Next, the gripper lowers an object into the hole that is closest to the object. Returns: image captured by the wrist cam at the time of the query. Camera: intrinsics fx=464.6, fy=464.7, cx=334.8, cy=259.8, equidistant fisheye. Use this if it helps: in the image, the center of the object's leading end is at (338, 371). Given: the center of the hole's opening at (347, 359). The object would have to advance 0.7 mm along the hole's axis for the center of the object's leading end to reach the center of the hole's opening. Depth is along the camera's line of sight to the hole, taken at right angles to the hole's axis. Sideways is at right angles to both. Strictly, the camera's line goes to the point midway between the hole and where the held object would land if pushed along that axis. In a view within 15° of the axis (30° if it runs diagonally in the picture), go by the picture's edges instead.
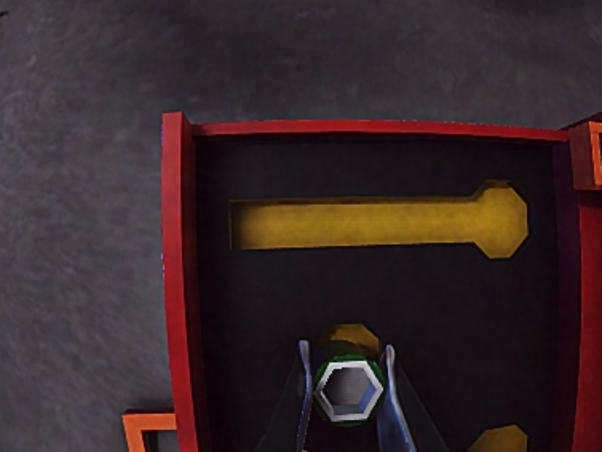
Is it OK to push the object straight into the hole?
No. Move the object 0.46 cm right and 0.20 cm toward the camera. Then push it straight in.
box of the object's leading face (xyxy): [305, 339, 370, 402]
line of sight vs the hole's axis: 15 degrees
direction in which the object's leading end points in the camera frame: [-0.12, 0.00, 0.99]
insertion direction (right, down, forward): [-0.12, -0.01, 0.99]
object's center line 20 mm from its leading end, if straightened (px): (346, 388)
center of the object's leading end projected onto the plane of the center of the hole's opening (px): (337, 371)
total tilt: 1 degree
